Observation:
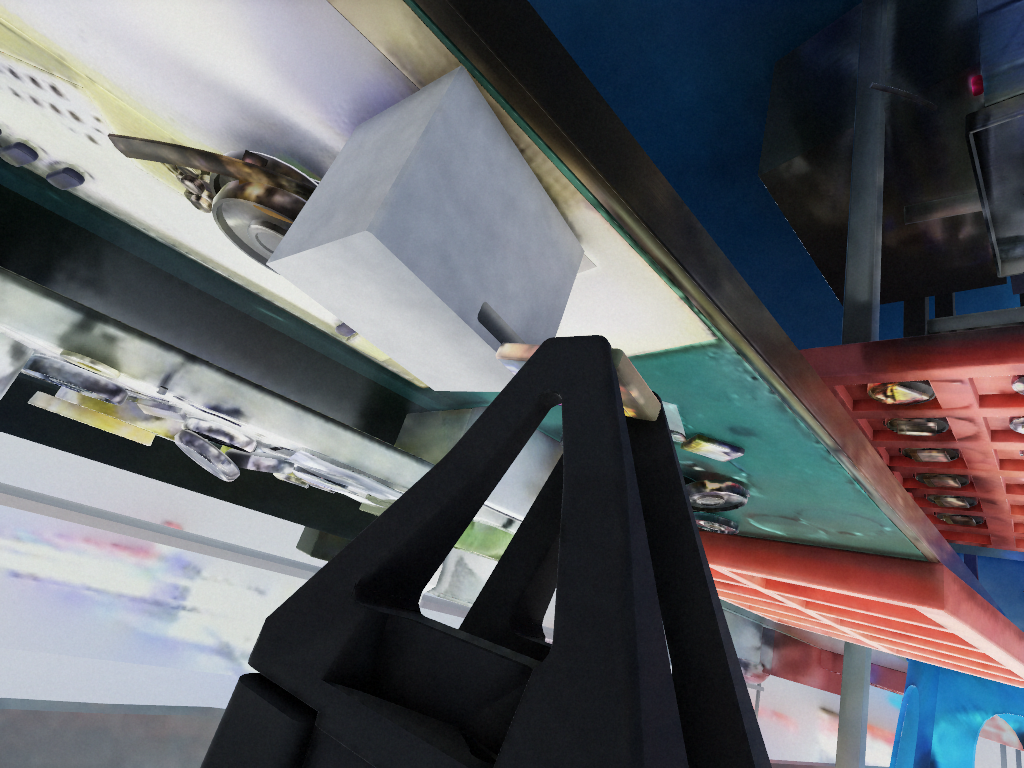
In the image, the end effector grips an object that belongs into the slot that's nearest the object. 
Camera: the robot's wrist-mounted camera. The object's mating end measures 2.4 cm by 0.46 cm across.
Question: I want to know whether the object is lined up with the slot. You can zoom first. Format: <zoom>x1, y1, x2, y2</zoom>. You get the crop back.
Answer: <zoom>390, 210, 660, 480</zoom>
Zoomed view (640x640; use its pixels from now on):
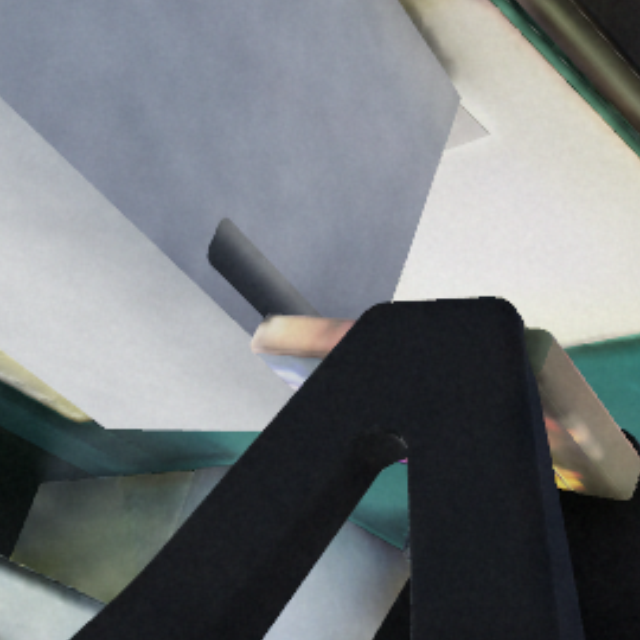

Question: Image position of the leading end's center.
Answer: (314, 389)

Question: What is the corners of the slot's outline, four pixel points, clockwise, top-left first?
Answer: (223, 212), (345, 341), (330, 383), (204, 258)

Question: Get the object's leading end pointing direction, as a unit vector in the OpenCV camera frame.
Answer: [-0.74, -0.10, 0.67]

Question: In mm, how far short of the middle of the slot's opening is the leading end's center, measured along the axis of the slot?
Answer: 6.2 mm

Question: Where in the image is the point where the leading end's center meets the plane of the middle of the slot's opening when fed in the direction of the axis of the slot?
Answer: (270, 390)

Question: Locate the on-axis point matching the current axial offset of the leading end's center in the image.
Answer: (323, 299)

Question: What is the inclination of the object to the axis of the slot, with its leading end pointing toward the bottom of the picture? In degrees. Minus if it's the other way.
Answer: -5

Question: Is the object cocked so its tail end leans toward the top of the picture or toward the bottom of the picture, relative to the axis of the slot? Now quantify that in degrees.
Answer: Down, 5°

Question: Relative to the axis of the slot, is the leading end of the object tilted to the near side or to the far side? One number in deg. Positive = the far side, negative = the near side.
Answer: 3

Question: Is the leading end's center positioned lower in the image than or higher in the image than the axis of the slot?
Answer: Lower

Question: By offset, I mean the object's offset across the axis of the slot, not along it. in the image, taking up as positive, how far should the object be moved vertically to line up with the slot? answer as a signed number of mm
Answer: +9.8 mm

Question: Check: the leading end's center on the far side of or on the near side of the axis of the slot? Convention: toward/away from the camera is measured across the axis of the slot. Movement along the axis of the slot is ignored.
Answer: Near side

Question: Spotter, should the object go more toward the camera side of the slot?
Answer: No
